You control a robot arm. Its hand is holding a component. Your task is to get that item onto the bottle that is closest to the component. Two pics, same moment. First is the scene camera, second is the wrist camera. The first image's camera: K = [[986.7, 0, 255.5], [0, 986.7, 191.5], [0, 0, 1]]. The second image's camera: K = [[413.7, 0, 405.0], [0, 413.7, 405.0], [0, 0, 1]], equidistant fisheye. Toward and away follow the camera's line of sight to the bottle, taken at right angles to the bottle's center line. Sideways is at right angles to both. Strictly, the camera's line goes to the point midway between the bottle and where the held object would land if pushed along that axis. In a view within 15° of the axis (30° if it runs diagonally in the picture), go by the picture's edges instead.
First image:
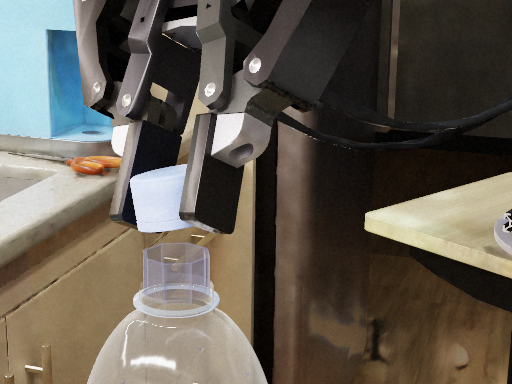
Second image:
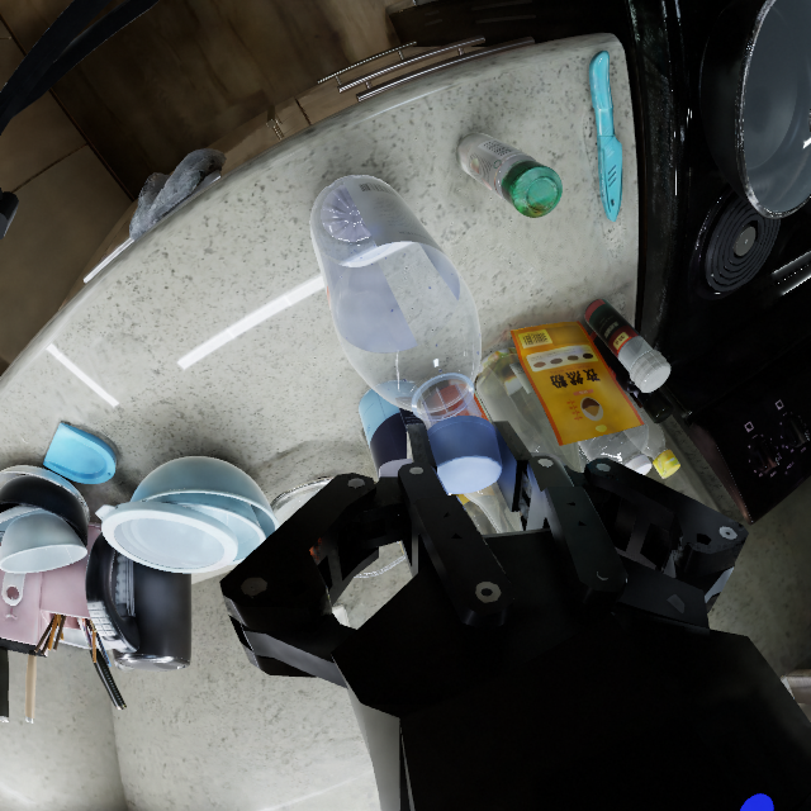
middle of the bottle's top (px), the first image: [176, 253]
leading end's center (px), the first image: [180, 221]
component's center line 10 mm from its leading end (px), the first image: [175, 194]
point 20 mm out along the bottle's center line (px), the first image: [175, 198]
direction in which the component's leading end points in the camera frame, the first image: [0.17, 0.97, 0.15]
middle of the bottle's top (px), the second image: [456, 426]
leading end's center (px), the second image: [459, 438]
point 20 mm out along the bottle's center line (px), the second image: [473, 463]
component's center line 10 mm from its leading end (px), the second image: [462, 458]
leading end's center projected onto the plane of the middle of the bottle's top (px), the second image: [451, 420]
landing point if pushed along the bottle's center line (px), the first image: [180, 247]

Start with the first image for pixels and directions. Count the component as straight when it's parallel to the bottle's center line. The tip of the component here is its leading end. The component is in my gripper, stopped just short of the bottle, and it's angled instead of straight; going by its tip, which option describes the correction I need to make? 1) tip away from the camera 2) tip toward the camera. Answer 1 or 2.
1

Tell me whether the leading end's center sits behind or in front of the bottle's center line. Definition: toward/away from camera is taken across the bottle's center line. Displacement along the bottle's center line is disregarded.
behind

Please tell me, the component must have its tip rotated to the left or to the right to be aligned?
To the left.

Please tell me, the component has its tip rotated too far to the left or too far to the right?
Too far to the right.

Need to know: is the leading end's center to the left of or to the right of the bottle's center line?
right

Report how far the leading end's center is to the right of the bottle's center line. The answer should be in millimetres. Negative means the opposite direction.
1.6

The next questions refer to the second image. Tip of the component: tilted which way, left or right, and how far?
12° to the right
